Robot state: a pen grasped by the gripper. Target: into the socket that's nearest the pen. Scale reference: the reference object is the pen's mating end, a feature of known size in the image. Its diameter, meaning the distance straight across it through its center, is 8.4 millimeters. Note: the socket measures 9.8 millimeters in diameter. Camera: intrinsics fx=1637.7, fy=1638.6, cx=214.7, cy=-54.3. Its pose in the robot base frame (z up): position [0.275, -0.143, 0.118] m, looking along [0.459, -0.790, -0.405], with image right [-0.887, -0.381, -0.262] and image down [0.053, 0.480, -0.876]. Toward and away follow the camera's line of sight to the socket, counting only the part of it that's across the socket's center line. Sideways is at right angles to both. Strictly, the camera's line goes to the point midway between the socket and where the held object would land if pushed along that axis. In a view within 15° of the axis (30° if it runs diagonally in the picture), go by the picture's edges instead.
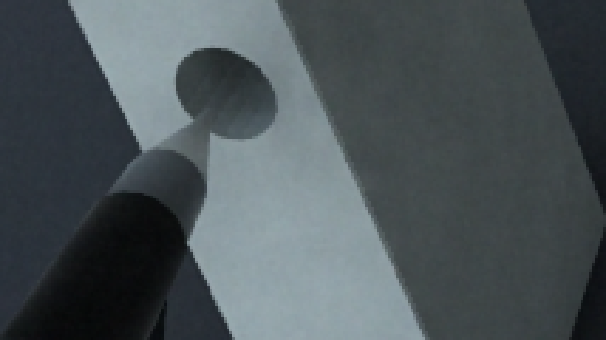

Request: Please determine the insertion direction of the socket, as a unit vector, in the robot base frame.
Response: [0.00, -1.00, 0.00]

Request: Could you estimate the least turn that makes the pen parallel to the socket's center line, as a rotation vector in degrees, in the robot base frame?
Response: [-10, 0, -12]

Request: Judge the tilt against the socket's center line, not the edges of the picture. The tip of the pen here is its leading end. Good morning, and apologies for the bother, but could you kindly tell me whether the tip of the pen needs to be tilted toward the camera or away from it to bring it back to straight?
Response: Toward

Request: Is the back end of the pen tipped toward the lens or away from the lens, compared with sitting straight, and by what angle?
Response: Toward the lens, 15°

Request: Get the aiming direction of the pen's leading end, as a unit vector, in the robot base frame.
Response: [0.20, -0.97, -0.17]

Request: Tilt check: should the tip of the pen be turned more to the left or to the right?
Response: right

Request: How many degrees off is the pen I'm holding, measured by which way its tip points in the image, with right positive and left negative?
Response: -2°

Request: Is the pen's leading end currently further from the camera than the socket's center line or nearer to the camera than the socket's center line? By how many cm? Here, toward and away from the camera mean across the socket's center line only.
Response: further, 0.04 cm

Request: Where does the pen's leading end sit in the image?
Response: [209, 112]

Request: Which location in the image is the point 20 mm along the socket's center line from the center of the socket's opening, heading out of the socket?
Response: [131, 232]

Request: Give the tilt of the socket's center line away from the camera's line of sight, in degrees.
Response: 42 degrees

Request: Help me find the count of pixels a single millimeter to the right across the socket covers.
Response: 11.2

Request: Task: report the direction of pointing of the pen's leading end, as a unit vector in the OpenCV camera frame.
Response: [0.23, -0.31, 0.92]

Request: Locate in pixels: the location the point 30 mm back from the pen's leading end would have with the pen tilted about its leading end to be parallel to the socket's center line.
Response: [54, 339]

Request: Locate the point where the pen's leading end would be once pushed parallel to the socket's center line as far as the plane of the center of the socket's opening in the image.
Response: [221, 95]
